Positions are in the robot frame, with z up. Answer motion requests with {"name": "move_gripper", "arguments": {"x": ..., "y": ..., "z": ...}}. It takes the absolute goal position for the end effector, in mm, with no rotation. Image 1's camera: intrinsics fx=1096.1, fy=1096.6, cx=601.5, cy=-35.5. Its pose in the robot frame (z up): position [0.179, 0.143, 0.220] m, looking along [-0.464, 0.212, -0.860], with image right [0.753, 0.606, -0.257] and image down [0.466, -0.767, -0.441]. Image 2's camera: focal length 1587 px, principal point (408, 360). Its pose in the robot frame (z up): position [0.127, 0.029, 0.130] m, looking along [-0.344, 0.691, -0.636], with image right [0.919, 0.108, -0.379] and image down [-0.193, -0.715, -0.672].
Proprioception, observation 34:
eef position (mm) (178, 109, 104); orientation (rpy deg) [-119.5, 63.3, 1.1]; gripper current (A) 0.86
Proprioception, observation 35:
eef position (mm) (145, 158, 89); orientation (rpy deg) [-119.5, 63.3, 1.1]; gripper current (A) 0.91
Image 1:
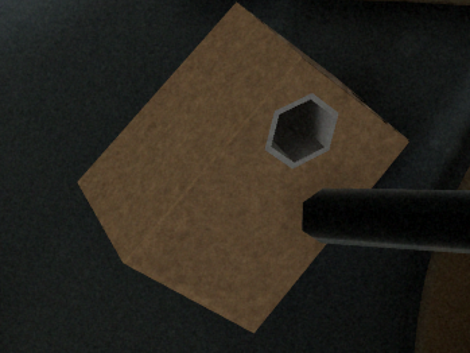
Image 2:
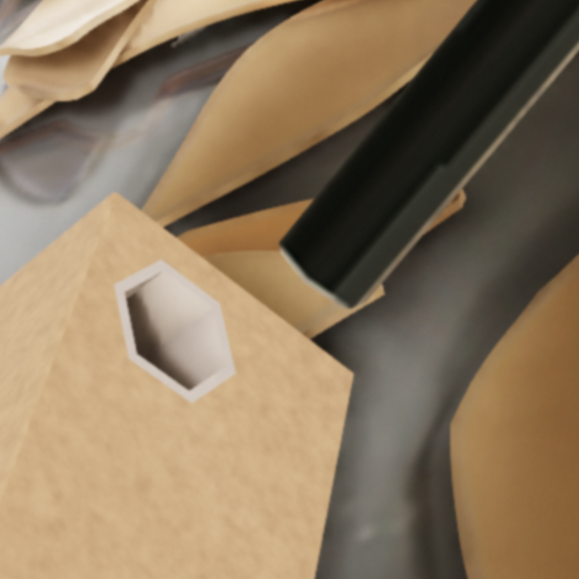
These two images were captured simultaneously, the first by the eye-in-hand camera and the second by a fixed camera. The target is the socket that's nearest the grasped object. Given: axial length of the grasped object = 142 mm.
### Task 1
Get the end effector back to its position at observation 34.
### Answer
{"name": "move_gripper", "arguments": {"x": 178, "y": 109, "z": 104}}
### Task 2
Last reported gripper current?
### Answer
0.91 A
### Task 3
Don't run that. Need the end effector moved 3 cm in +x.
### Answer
{"name": "move_gripper", "arguments": {"x": 175, "y": 158, "z": 89}}
